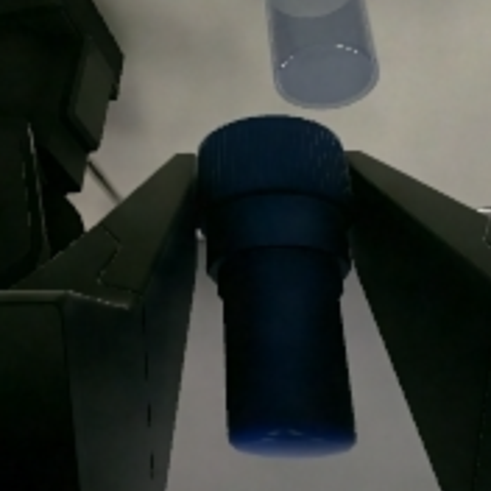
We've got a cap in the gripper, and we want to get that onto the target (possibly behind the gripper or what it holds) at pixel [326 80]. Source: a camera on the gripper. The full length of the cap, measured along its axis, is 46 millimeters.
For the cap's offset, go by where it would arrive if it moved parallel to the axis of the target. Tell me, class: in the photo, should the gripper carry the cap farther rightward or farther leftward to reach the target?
It should carry it farther rightward.
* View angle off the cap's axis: 59.0°
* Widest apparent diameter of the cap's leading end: 147 px
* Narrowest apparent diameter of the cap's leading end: 77 px
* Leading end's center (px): (269, 156)
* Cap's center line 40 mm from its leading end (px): (288, 404)
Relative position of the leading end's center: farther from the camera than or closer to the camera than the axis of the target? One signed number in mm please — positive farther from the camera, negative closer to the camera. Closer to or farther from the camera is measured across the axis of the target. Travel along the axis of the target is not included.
+6.9
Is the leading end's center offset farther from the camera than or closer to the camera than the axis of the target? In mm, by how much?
Farther, 6.9 mm
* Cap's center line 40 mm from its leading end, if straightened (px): (283, 403)
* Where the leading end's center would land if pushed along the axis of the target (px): (266, 107)
